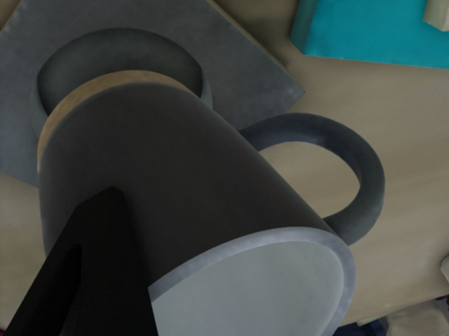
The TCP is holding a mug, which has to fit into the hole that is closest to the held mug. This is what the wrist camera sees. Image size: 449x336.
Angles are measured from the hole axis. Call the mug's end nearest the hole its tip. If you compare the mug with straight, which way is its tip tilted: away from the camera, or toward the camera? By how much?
Away from the camera, 2 degrees
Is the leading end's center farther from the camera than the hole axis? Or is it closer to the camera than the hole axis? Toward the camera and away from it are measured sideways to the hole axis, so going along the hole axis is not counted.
farther
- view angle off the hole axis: 30°
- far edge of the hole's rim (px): (131, 184)
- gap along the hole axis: 12 mm
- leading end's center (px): (128, 149)
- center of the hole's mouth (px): (126, 115)
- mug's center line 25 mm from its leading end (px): (144, 181)
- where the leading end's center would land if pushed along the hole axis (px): (127, 135)
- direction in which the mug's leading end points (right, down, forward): [-0.42, -0.54, 0.73]
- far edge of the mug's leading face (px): (134, 213)
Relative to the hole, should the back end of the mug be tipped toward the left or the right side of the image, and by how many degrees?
Toward the left side, 11 degrees
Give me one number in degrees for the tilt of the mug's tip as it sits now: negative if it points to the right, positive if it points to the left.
+11°
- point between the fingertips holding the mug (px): (204, 245)
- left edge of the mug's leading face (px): (36, 165)
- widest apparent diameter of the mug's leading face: 174 px
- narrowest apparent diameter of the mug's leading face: 142 px
